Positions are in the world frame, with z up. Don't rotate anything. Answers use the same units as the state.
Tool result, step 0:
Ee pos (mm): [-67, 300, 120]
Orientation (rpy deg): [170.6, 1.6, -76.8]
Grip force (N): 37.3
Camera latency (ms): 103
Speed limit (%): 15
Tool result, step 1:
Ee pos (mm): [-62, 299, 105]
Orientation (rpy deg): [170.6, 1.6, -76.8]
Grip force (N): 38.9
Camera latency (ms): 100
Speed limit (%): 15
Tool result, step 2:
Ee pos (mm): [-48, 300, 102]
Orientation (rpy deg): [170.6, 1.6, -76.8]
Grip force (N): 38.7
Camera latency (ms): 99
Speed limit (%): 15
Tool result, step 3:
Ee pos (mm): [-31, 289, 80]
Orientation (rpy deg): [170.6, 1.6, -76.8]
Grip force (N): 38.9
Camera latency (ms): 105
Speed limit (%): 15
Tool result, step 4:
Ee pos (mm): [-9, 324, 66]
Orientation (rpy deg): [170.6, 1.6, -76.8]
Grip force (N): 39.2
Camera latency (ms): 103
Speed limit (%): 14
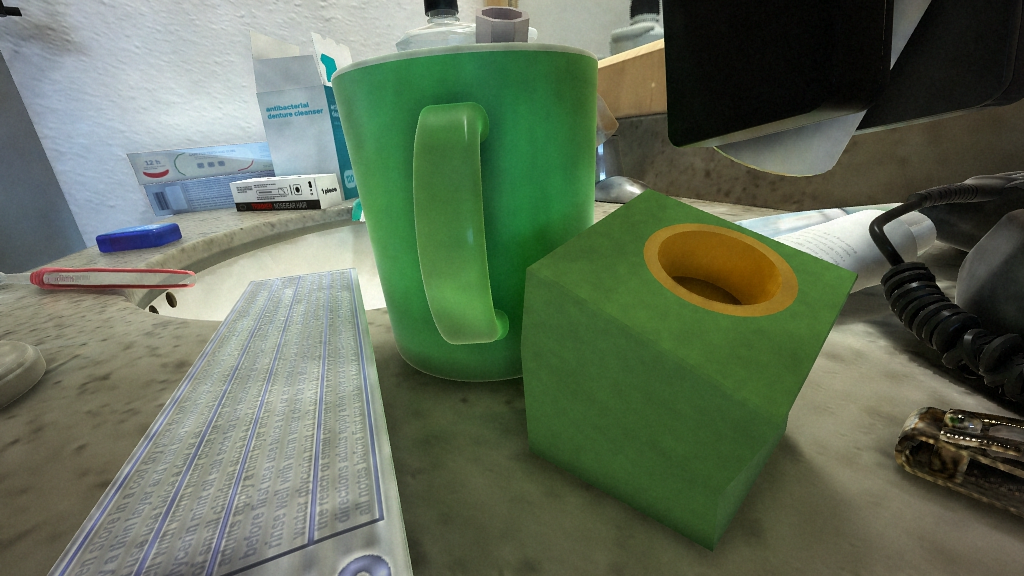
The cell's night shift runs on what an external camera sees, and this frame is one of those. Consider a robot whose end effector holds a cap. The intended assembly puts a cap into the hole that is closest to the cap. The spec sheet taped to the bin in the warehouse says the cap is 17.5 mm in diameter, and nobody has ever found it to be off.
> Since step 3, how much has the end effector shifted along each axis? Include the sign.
[22, 35, -14]

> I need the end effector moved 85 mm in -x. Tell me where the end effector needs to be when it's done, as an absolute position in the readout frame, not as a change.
[-94, 324, 66]

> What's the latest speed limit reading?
14%
